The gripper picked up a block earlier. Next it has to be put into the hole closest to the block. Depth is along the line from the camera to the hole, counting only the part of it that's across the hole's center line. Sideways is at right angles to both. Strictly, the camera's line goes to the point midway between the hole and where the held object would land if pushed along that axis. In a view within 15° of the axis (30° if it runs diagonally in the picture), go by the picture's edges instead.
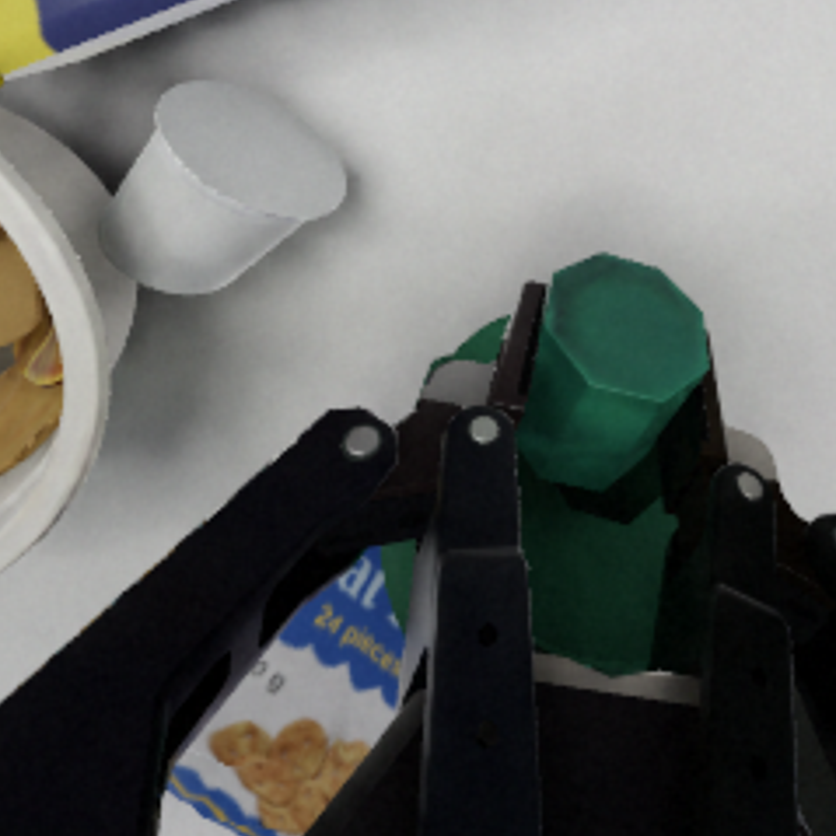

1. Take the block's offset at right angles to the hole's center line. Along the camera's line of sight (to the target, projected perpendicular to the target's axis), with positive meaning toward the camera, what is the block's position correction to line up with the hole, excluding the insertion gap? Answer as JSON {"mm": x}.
{"mm": -6.6}
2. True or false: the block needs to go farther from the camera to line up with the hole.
True
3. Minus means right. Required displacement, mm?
-9.9 mm
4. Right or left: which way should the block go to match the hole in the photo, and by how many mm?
Right, 9.9 mm
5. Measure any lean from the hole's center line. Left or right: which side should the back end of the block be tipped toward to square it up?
Right
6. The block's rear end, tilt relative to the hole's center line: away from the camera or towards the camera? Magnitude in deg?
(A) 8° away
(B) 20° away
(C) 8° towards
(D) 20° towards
C
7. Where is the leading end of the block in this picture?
(578, 412)
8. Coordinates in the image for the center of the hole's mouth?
(601, 444)
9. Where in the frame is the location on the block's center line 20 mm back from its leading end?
(601, 367)
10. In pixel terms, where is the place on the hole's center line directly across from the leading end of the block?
(619, 422)
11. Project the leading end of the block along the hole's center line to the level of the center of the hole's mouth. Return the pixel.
(561, 435)
